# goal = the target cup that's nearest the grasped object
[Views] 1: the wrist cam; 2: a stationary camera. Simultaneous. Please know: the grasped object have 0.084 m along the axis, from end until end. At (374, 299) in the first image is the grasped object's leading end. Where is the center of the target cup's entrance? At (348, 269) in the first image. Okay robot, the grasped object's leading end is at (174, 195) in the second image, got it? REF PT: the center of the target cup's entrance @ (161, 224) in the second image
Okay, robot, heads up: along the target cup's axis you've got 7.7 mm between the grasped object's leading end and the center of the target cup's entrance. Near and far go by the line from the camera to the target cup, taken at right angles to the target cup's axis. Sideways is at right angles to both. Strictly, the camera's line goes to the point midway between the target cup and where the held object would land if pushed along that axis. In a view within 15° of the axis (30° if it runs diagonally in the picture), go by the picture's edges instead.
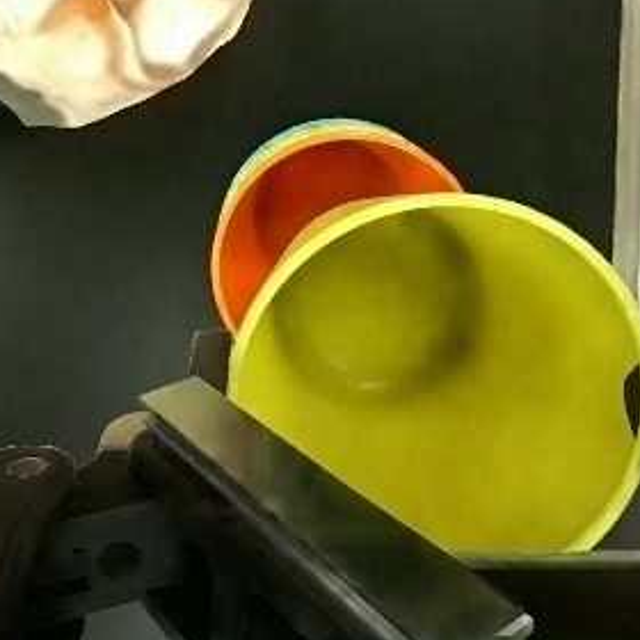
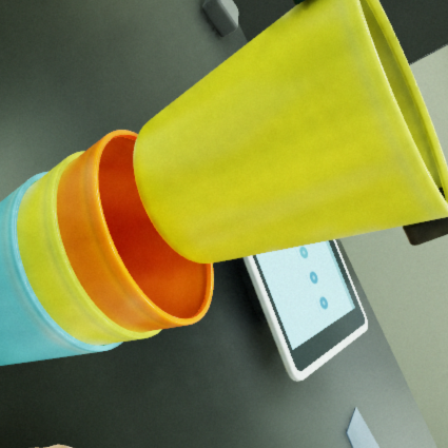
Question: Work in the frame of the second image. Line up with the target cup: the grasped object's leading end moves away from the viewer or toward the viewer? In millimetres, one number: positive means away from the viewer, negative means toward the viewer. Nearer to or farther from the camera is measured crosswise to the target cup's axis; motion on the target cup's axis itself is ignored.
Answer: -4

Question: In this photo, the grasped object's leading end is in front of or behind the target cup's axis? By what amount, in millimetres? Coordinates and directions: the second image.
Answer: Behind, 4 mm

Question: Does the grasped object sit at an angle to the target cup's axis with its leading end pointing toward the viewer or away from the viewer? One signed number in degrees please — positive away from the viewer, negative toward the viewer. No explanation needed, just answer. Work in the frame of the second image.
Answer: +3.8

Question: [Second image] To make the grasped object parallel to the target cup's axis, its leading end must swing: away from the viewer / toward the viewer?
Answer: Toward

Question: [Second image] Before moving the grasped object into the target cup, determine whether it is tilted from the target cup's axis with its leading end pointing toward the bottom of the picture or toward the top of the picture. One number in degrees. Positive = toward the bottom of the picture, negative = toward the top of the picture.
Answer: -0.3

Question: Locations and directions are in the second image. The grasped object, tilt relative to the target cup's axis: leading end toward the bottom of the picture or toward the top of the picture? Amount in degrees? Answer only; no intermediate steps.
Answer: Up, 0.3°

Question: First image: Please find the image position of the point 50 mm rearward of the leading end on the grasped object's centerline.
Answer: (407, 354)

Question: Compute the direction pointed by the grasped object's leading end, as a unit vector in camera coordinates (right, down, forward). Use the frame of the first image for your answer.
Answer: [-0.03, -0.15, 0.99]

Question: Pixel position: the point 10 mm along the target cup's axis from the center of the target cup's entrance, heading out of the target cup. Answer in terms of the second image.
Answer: (183, 214)

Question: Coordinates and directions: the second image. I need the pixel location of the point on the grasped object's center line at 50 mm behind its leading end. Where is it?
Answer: (299, 138)

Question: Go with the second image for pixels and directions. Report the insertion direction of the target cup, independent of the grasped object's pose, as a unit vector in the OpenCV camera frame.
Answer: [-0.79, 0.33, 0.52]

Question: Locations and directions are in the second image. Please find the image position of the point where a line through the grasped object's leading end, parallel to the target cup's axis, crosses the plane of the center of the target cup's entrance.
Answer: (157, 203)

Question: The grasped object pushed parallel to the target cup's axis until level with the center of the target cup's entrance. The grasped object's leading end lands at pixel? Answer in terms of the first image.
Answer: (370, 291)
